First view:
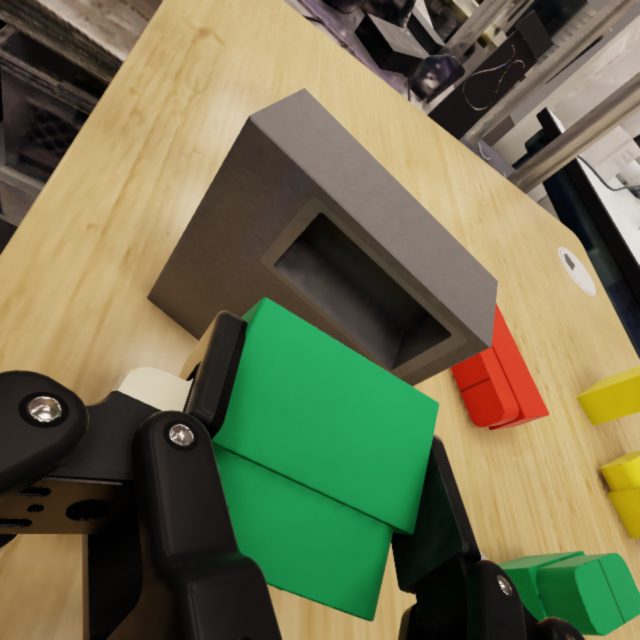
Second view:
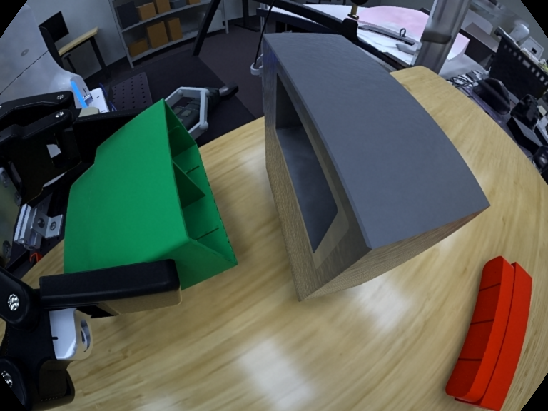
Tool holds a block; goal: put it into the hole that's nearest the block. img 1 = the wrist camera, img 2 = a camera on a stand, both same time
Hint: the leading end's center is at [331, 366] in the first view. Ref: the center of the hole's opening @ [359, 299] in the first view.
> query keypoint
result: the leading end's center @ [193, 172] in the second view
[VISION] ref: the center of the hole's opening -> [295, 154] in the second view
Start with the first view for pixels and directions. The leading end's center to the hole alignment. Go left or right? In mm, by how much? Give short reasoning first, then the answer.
Leading end at [331, 366], hole at [359, 299]
Gap along the axis ≈ 36.3 mm
Pushed straight in, it lands at [364, 300]
Its miss has a component of 5.1 px right
Scale that way ≈ 2.68 px/mm
Offset = 5.1 / 2.68 = 1.9 mm
=> 1.9 mm left

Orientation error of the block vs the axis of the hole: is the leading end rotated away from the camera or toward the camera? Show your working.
If it were straight, the block would be seen about 49° from end-on
It's seen about 66° from end-on
Its tail end leans 66 - 49 = 17° away from the camera, so its leading end points toward the camera
=> Toward

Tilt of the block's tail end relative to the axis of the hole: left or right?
Right

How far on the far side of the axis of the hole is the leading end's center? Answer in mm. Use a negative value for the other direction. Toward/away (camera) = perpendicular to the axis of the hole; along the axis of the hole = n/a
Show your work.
The first view: leading end at [331, 366], hole at [359, 299]
The second view: leading end at [193, 172], hole at [295, 154]
Let g be the gap along the axis, d the offset away from the first view's camera, and s the offset to the right in the first view
s ≈ 1.9 mm
In the first view it looks 22.3 mm out along the axis: 0.63 g + 0.78 d - 0.01 s = 22.3
In the second view it looks 34.8 mm out along the axis: 0.97 g + 0.12 d - 0.21 s = 34.8
Solving: g = 36.4 mm, d = -0.8 mm
=> -0.8

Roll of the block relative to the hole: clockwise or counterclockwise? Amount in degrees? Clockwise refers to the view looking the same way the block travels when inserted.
0 deg

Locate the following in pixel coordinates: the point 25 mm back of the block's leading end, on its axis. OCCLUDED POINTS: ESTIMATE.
[304, 443]

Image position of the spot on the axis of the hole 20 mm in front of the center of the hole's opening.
[342, 332]

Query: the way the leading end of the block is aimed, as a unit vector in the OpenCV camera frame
[0.32, -0.81, 0.49]

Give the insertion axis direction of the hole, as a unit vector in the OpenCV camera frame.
[0.36, -0.60, 0.72]

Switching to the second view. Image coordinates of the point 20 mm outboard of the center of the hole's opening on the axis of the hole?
[239, 162]

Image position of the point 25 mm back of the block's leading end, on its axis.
[139, 205]

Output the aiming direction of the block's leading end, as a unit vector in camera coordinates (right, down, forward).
[0.89, -0.46, 0.00]

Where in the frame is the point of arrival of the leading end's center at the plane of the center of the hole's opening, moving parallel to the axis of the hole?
[296, 154]

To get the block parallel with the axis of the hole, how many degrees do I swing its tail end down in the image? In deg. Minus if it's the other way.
-18

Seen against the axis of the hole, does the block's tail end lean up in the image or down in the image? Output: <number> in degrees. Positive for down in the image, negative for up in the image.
18
